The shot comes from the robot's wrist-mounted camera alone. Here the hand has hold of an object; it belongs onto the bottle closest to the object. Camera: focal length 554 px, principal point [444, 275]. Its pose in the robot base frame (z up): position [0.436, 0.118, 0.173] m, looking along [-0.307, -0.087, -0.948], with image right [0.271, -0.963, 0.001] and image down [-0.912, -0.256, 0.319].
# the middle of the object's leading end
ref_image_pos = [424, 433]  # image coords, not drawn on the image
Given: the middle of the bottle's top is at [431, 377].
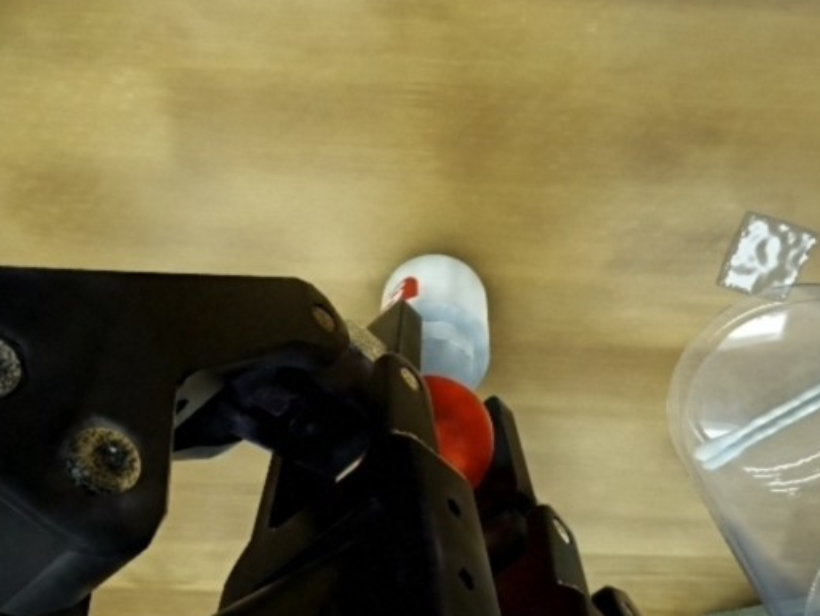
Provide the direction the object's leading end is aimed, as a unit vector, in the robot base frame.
[0.00, 0.02, -1.00]
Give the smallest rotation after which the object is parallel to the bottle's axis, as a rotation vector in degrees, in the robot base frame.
[-1, 0, 0]
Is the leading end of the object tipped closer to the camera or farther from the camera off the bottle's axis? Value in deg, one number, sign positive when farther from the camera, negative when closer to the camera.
0
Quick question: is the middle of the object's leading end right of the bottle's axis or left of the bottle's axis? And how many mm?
left, 1.0 mm
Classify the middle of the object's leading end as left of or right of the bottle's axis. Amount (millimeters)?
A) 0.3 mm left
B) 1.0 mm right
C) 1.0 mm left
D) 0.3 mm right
C
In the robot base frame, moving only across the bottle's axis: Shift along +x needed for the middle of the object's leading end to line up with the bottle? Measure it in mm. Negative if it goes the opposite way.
4.0
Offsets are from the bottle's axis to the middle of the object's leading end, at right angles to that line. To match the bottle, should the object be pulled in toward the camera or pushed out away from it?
Pulled in
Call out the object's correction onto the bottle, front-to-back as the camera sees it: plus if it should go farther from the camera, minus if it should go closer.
-3.8 mm
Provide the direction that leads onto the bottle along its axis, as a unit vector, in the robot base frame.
[0.00, 0.00, -1.00]
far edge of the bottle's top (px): [429, 416]
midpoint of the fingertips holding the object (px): [431, 379]
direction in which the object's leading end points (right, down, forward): [-0.02, -0.32, 0.95]
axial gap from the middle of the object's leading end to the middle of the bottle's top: 17.9 mm
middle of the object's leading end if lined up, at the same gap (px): [429, 418]
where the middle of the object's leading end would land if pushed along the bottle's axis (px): [426, 391]
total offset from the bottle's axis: 4.0 mm
